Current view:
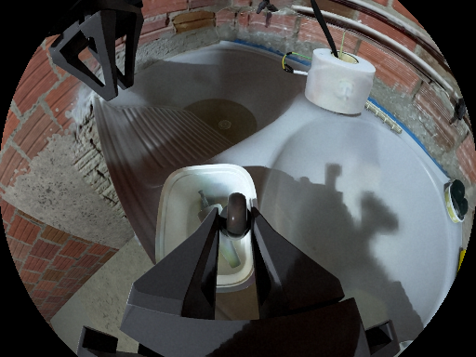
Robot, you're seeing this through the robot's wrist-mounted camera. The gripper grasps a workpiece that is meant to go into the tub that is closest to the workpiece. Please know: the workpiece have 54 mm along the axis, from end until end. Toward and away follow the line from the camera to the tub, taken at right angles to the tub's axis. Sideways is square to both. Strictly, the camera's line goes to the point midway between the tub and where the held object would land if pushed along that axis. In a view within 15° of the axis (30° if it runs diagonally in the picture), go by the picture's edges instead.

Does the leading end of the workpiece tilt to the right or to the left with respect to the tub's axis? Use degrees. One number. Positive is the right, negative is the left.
-1
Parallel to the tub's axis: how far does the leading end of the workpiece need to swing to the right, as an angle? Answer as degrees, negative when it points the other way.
1
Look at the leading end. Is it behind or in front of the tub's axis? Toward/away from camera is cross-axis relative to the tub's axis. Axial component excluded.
in front
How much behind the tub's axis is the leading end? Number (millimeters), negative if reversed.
-15.0
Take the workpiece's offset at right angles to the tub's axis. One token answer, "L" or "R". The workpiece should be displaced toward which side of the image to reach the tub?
L
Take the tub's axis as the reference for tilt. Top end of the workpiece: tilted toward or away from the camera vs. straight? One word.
toward
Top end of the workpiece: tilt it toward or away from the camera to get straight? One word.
away
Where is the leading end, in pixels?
[234, 226]
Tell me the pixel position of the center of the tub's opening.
[205, 222]
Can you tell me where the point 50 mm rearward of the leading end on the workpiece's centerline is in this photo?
[237, 211]
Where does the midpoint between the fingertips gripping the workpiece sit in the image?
[234, 213]
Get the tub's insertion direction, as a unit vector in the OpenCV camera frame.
[0.02, 0.49, 0.87]
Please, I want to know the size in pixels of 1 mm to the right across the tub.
1.2
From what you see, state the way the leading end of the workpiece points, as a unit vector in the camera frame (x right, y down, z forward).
[-0.05, 0.43, 0.90]
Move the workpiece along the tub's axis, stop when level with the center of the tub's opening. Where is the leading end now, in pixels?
[234, 227]
